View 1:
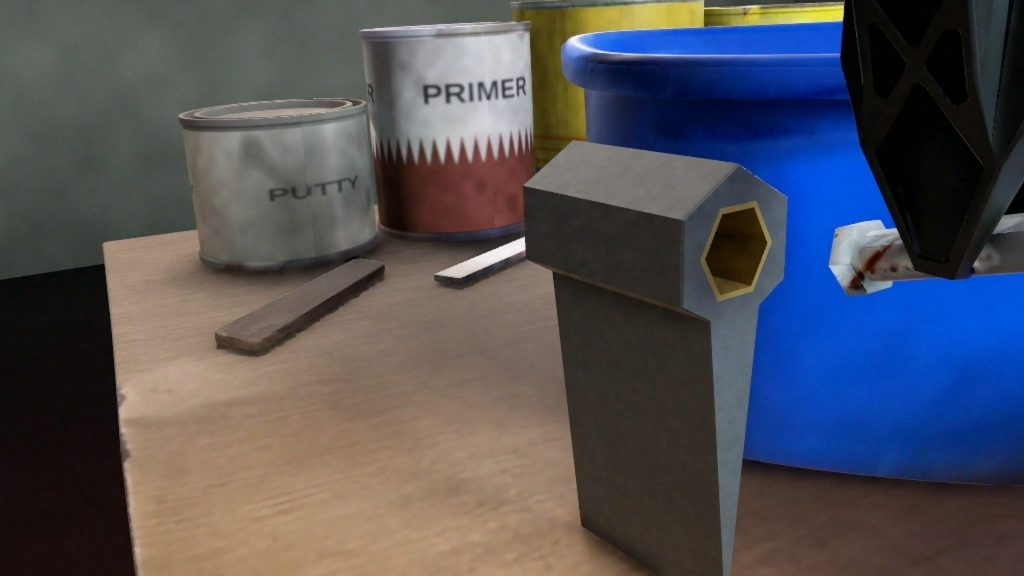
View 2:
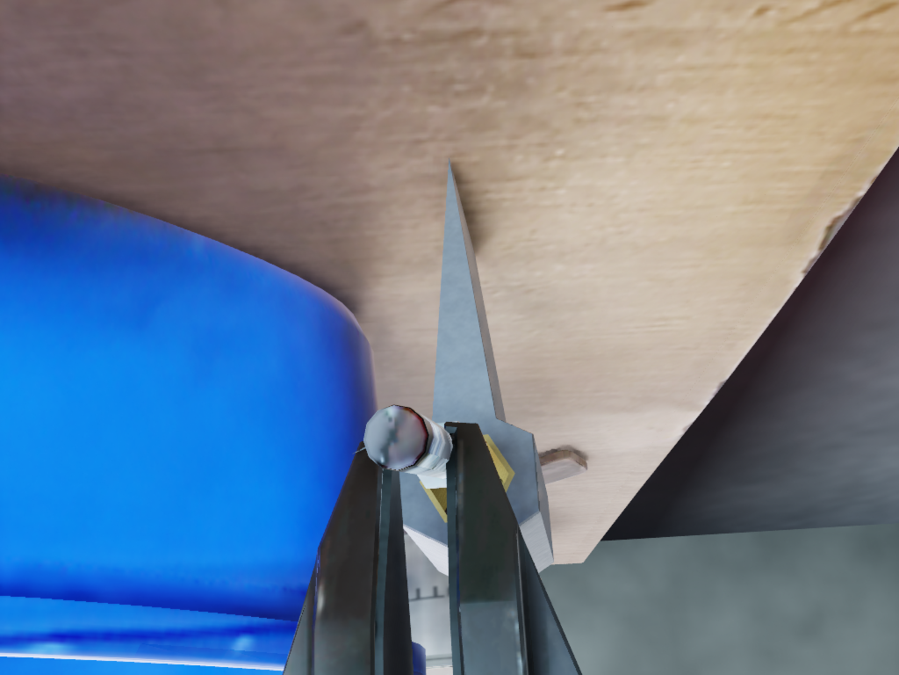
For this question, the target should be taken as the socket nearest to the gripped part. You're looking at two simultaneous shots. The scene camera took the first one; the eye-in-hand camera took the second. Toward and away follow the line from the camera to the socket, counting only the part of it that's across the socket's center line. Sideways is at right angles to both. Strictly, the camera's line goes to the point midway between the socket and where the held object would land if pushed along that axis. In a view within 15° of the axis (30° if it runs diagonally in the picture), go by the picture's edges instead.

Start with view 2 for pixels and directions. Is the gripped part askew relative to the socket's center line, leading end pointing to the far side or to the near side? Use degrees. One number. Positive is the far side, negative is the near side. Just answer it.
15

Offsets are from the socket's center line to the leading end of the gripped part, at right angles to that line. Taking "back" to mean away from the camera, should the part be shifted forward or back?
back

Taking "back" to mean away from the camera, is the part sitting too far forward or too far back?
too far forward

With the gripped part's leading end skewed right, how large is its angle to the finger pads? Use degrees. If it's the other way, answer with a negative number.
1
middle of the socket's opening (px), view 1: x=737, y=251
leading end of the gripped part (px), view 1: x=851, y=258
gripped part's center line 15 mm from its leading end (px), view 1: x=943, y=250
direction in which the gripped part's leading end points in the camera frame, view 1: [-0.53, 0.05, 0.85]
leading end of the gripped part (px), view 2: x=444, y=455
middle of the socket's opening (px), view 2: x=466, y=477
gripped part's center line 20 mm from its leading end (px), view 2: x=427, y=449
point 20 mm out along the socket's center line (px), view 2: x=449, y=442
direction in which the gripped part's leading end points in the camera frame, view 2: [0.11, 0.17, 0.98]
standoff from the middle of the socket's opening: 21.6 mm
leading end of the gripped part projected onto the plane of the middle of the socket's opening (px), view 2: x=463, y=492
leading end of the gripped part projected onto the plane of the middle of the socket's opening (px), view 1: x=740, y=234
